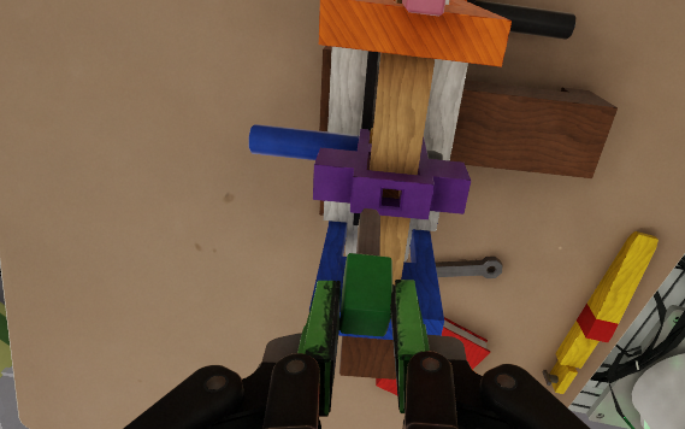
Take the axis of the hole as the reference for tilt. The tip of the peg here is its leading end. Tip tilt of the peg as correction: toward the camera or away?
As correction, the tip should be tilted 15° away from the camera.

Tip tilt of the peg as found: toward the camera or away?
As found, the tip is tilted 15° toward the camera.

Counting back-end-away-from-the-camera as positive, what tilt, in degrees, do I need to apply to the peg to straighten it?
-15 degrees

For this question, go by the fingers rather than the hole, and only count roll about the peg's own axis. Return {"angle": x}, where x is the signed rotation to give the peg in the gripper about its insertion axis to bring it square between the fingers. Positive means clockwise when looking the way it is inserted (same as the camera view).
{"angle": -7}

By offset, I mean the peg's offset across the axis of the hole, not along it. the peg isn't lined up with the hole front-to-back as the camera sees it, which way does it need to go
back, away from the camera

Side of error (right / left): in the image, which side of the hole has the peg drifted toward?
Left

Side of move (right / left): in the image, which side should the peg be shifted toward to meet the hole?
Right

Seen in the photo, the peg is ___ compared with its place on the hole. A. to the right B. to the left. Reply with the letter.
B
